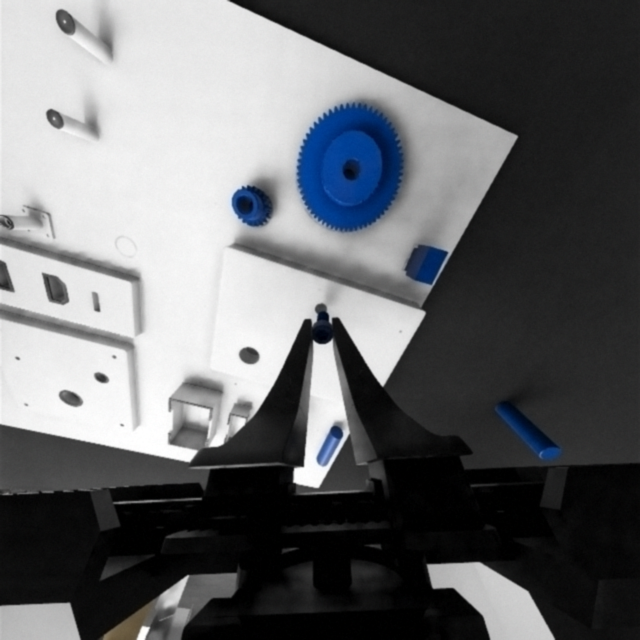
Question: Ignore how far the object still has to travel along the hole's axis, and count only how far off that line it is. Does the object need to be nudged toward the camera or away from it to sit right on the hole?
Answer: Toward it
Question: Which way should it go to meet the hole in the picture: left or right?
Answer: Left
